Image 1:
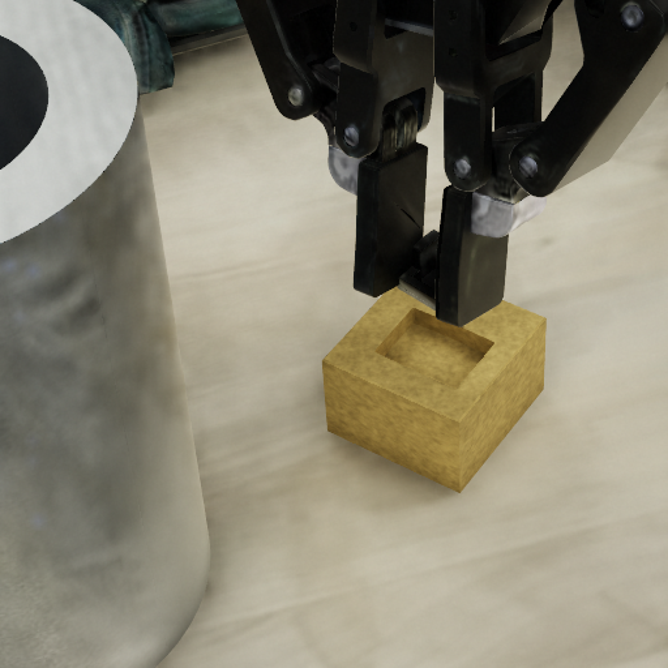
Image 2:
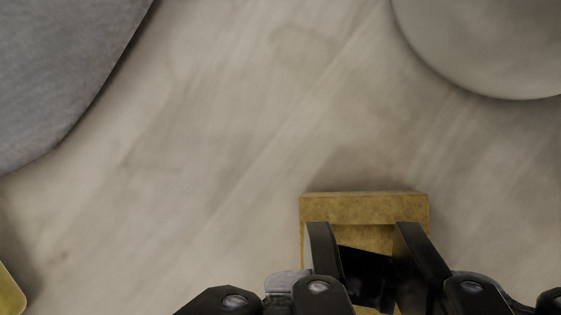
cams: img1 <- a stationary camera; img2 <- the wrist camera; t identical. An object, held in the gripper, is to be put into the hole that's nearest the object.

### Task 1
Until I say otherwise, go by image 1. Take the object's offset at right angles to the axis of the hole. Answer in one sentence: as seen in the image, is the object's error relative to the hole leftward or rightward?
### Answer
Its error is rightward.
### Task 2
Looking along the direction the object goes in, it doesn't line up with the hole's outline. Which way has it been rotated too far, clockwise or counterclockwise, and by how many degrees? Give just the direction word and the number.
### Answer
clockwise 13
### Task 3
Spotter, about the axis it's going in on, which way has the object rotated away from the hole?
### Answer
Clockwise
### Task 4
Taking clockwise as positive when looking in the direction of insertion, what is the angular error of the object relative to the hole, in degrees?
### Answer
13°
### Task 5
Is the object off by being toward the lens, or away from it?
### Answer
Away from the lens, 0.7 mm.
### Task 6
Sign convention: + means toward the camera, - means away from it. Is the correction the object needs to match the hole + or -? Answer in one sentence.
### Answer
The correction is +.
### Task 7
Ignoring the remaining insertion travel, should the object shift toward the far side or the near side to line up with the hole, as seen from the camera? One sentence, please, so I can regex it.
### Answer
It should shift toward the near side.
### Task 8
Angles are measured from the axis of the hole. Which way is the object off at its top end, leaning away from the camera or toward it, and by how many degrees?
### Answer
Away from the camera, 3°
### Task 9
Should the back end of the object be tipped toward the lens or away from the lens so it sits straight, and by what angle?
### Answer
Toward the lens, 3°
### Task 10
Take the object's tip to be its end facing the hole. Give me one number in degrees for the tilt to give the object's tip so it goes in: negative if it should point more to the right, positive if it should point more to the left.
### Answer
+7°
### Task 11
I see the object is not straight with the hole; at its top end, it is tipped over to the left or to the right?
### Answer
It is tipped to the left.
